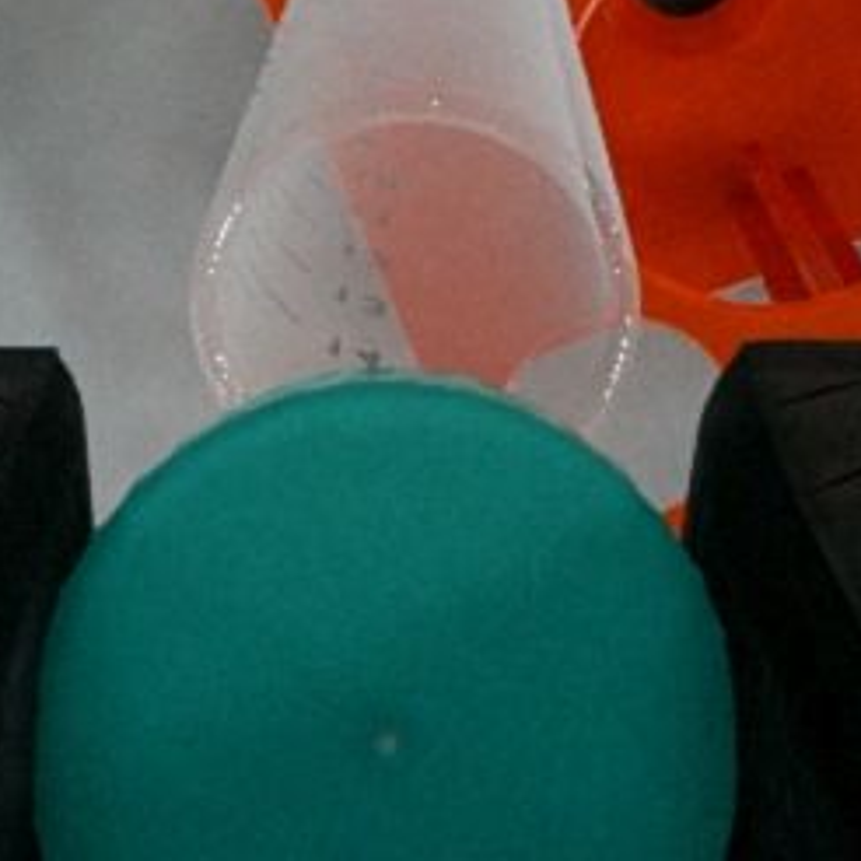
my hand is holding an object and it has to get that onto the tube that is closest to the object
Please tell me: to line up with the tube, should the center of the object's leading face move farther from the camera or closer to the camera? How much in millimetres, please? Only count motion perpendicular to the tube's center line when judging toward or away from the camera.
Closer, 10.6 mm
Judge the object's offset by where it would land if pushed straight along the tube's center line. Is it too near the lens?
No
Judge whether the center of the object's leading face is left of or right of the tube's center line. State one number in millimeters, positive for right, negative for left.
-0.4
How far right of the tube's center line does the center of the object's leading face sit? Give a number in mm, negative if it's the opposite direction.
-0.4
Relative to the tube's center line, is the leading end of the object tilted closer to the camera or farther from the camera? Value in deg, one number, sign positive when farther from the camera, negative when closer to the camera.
22.6
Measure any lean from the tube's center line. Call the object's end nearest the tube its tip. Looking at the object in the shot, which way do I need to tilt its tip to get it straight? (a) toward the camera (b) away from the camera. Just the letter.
a
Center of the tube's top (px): [413, 310]
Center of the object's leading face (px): [387, 681]
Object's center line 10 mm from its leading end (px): [384, 742]
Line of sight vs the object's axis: 9.8°
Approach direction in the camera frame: [0.01, -0.27, 0.96]
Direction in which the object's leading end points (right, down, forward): [-0.01, 0.12, 0.99]
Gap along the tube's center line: 7.6 mm
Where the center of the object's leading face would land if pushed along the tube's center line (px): [392, 569]
